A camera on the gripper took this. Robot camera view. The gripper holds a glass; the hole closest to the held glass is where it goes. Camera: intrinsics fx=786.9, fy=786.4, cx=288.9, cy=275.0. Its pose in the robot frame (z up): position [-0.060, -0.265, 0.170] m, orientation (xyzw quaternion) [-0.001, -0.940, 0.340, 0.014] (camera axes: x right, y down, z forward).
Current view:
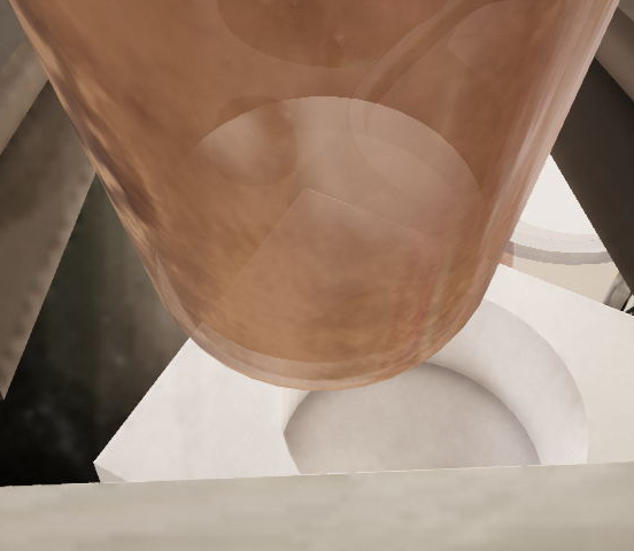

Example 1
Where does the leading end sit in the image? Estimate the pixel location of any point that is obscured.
(321, 242)

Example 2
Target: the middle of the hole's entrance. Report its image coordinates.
(432, 403)

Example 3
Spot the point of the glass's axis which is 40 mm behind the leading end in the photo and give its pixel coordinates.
(316, 35)

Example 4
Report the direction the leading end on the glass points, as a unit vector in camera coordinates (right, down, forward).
[0.05, 0.54, 0.84]

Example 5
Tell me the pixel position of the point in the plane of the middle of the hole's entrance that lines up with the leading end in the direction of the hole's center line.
(310, 371)

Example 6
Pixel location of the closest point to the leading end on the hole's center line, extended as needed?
(472, 277)

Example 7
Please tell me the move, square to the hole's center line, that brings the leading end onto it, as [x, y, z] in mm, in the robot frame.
[-22.3, 6.7, 0.0]

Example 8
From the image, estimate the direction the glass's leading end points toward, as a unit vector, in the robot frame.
[-0.07, -0.13, -0.99]

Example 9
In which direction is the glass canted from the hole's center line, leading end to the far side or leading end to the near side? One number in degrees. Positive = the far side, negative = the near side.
+8.1

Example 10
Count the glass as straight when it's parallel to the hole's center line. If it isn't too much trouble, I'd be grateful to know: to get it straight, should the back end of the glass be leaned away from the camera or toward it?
Away

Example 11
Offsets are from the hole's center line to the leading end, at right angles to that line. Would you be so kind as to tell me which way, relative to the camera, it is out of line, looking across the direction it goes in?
Away from the camera

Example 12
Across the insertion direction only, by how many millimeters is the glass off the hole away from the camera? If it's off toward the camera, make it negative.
+1.2 mm

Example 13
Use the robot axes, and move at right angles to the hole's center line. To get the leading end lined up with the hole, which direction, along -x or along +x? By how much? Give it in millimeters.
-x, 22.3 mm

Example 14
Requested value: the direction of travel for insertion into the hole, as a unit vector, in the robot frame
[0.00, 0.00, -1.00]

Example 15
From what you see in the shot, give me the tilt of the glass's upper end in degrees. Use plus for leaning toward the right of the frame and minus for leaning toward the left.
-2.3°

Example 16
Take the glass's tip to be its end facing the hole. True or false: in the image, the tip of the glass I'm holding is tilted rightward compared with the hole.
True
